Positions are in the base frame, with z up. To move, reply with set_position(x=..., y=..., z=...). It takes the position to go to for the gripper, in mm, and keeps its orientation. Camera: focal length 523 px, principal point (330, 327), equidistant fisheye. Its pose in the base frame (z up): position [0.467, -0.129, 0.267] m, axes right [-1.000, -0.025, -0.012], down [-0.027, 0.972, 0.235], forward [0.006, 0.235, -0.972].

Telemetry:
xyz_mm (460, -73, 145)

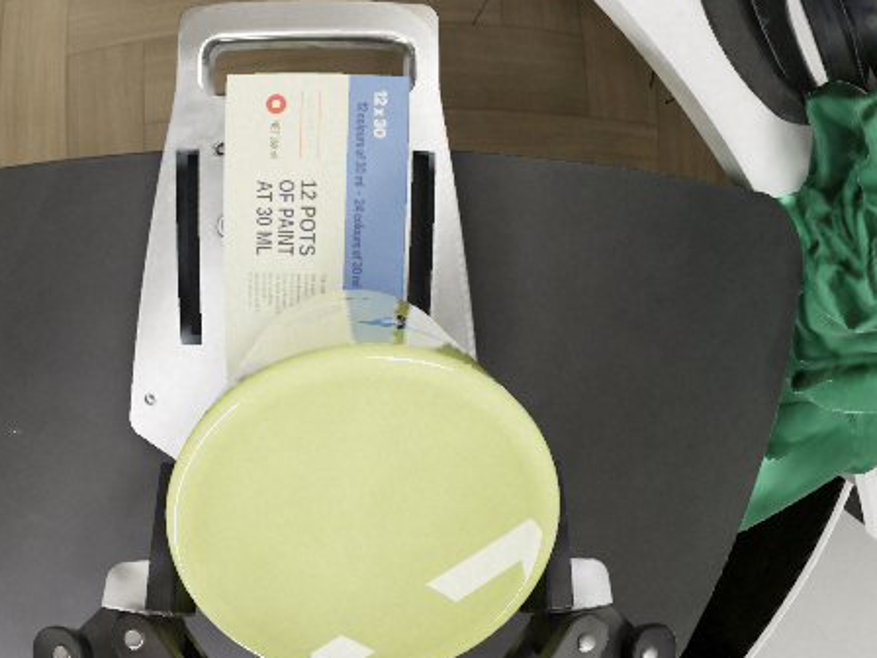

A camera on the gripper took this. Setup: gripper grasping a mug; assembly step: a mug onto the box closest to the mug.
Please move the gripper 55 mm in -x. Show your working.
Now at (460, -73, 145)
Move by (-55, 0, 0)
x: 460 - 55 = 405
y: -73 + 0 = -73
z: 145 + 0 = 145
Answer: set_position(x=405, y=-73, z=145)

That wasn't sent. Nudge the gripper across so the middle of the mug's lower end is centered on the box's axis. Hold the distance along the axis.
set_position(x=477, y=-95, z=145)
